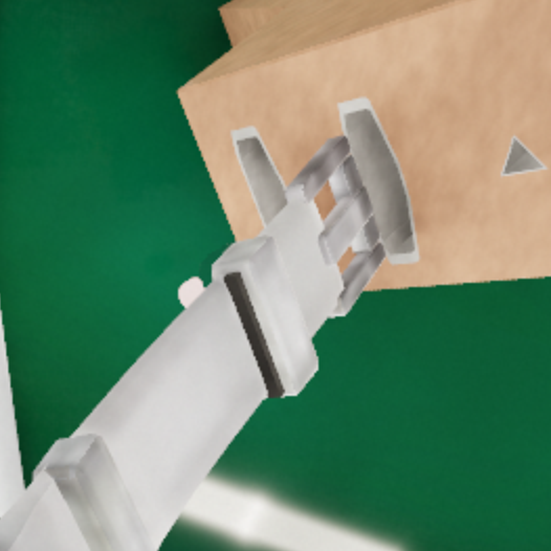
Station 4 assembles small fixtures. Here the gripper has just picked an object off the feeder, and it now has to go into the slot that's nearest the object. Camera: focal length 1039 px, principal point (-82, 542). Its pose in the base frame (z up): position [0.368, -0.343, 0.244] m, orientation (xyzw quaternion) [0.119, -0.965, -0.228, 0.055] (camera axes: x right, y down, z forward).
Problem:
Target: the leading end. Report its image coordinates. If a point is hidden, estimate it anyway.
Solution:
(362, 197)
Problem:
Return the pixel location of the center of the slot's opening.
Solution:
(382, 184)
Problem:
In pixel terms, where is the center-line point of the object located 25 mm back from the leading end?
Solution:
(296, 274)
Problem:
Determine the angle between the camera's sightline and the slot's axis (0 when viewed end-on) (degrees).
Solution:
41.7 deg
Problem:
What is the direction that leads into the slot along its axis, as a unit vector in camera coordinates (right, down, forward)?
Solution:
[0.71, -0.62, 0.32]
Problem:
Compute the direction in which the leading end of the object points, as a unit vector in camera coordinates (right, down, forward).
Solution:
[0.59, -0.60, 0.54]
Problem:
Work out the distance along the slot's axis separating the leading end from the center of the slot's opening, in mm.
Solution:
5.3 mm
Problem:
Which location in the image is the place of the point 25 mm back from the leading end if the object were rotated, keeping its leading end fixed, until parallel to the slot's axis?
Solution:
(261, 287)
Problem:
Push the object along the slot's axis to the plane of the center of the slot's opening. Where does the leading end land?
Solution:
(382, 179)
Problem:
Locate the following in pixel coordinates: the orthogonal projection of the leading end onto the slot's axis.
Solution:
(362, 202)
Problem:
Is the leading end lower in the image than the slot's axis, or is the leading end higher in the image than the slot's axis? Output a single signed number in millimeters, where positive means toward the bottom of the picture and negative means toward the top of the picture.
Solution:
-0.5
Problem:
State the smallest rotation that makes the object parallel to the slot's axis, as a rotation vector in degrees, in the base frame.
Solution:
[-11, 9, 2]
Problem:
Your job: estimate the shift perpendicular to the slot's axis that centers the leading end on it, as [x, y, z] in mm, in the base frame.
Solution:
[-0.4, 0.6, -0.2]
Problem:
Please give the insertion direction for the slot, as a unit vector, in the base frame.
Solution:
[-0.61, -0.58, -0.53]
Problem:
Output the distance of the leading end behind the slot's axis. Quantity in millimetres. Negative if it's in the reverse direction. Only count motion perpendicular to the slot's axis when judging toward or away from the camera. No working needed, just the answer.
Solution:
-0.6
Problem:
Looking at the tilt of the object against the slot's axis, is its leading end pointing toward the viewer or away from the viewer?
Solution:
Away
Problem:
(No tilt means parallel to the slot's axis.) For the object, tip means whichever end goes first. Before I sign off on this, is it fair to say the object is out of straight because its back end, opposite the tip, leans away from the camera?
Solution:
No
